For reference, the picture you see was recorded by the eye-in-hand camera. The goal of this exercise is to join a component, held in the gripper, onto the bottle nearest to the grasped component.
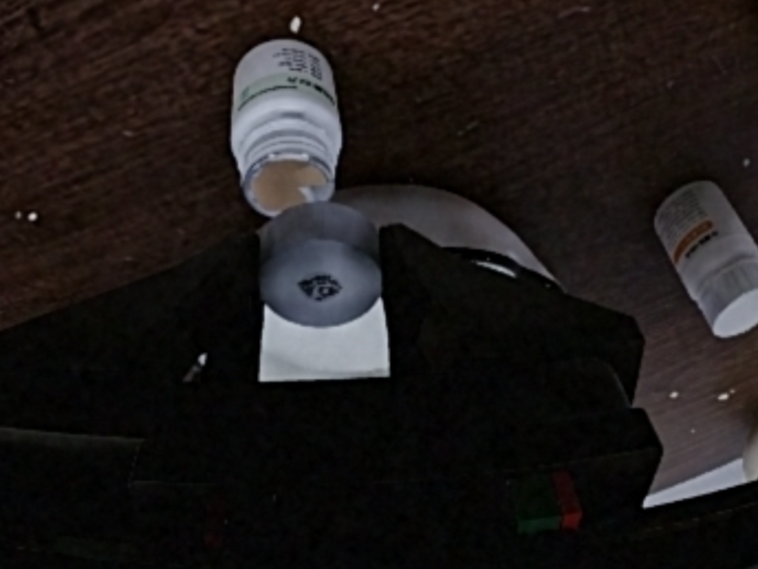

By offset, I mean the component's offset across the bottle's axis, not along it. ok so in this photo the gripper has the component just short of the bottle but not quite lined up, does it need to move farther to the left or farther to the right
farther to the left

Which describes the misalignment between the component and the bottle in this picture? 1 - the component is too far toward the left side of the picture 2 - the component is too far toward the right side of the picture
2

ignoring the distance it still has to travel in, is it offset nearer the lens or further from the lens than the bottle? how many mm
nearer the lens, 5.4 mm

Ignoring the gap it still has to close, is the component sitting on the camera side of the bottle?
Yes

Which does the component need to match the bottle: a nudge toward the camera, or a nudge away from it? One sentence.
It needs a nudge away from the camera.

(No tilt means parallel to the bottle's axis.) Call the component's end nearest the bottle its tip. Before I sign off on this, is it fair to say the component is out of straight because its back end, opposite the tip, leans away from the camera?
No

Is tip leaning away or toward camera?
away

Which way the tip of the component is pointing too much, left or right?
It points too much to the right.

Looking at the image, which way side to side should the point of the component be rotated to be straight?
Left
